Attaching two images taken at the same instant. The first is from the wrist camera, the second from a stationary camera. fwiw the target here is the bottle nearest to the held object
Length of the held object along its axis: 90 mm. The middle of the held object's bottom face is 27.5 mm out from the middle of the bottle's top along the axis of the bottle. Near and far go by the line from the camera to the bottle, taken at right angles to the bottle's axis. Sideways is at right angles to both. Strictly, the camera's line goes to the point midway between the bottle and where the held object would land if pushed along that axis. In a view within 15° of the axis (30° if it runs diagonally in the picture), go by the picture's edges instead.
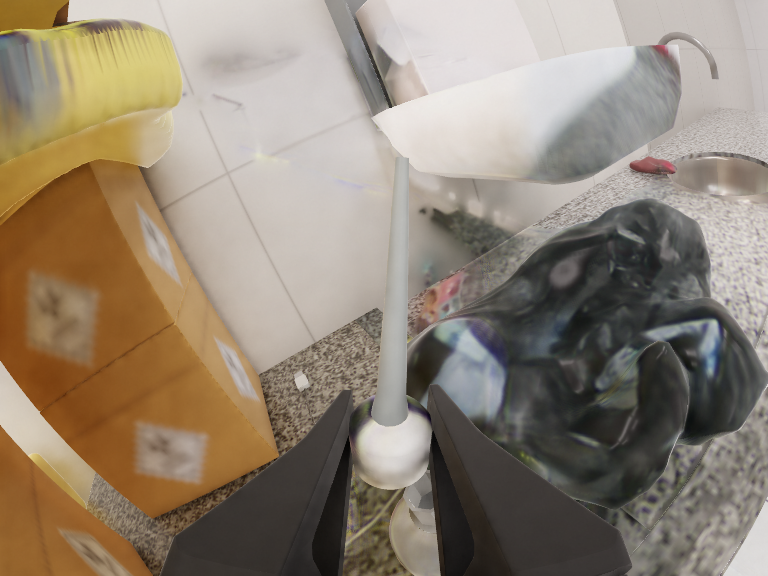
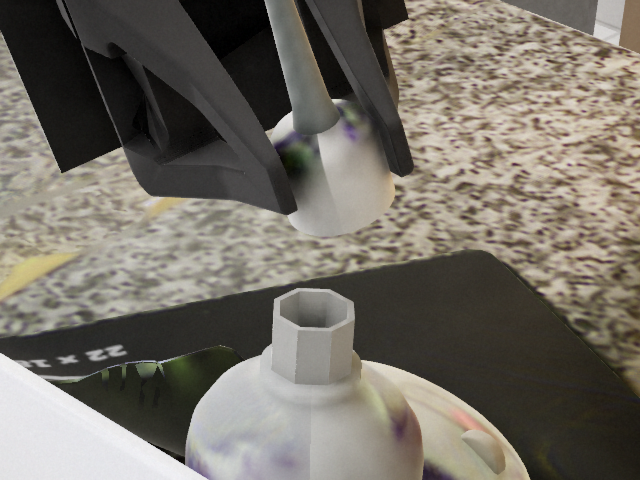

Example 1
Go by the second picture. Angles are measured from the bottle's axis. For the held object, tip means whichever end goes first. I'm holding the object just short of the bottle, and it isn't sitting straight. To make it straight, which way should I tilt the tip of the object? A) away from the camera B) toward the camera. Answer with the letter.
B
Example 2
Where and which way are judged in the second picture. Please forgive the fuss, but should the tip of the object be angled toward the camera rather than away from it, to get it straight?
Yes
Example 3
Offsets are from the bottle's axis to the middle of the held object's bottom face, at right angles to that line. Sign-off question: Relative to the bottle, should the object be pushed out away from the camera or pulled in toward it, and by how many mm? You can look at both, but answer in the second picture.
In toward the camera, 2 mm
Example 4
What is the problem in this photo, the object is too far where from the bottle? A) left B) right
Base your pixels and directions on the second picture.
B
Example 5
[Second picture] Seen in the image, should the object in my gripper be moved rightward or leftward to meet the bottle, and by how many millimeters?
Leftward, 5 mm
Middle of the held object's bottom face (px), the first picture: [390, 457]
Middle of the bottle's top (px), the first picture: [427, 490]
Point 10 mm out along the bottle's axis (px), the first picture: [420, 478]
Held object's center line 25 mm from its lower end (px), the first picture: [389, 408]
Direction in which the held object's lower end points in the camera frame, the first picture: [0.02, 0.88, 0.47]
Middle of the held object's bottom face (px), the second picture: [341, 201]
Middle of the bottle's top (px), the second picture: [314, 308]
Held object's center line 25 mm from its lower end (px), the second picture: [313, 111]
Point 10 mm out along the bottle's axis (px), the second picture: [316, 271]
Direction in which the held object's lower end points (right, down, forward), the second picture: [0.25, 0.78, 0.58]
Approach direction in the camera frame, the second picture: [-0.05, 0.87, 0.50]
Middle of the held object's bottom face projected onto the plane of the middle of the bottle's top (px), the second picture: [334, 305]
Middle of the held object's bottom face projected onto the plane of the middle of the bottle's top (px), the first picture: [414, 493]
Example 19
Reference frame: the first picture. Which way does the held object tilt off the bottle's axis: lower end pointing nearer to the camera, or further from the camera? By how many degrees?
7.9° further
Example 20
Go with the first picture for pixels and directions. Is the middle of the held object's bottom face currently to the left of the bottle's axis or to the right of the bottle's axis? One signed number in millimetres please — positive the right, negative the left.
-5
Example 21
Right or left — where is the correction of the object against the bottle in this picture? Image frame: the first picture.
Right
